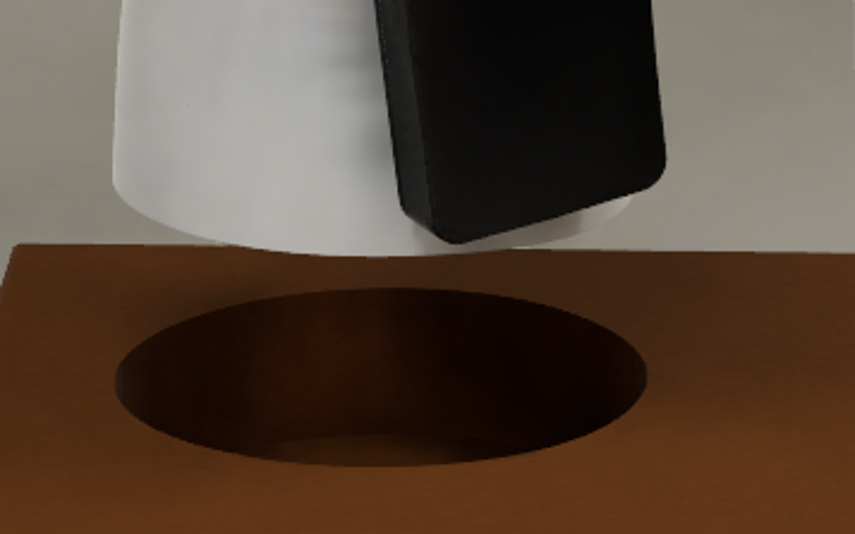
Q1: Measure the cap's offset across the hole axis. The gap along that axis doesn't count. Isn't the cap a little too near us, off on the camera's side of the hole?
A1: Yes
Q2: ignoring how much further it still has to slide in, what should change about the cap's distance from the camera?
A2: make it farther
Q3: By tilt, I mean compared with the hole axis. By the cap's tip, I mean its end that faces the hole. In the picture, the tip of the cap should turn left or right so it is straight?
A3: right
